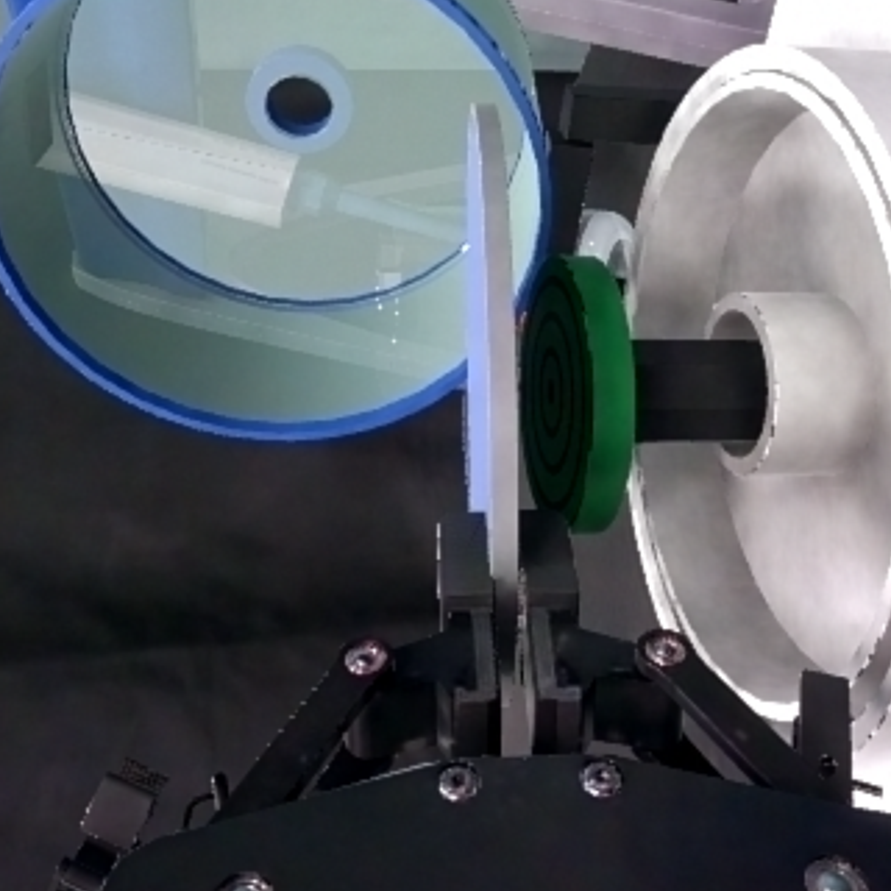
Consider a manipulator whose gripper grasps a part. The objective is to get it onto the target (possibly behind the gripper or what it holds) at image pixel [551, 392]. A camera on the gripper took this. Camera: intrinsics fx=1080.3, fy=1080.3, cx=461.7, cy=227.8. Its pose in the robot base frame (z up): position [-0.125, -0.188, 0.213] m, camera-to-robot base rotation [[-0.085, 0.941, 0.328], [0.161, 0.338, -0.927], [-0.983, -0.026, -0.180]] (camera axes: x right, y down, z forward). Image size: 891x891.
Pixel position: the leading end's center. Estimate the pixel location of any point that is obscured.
[496, 392]
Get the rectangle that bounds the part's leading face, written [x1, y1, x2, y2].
[483, 102, 518, 707]
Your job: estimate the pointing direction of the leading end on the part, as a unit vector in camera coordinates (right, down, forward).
[1.00, -0.01, 0.02]
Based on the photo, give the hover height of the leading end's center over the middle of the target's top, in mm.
11.8 mm
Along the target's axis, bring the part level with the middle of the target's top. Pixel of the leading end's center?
[556, 392]
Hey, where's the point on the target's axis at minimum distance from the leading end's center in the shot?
[492, 392]
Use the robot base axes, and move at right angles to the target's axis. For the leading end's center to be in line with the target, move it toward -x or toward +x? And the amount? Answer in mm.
+x, 2.0 mm
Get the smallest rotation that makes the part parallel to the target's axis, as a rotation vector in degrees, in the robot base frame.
[-8, -5, 0]
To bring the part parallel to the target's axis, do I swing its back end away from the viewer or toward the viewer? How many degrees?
Toward, 9 deg
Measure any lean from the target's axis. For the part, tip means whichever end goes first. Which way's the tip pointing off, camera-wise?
Toward the camera.
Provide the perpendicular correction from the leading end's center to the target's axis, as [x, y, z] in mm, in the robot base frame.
[2.0, -3.6, 0.0]
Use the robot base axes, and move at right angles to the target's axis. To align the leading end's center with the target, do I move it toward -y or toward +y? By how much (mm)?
-y, 3.6 mm
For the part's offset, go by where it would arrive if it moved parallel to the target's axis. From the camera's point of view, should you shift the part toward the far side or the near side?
The far side
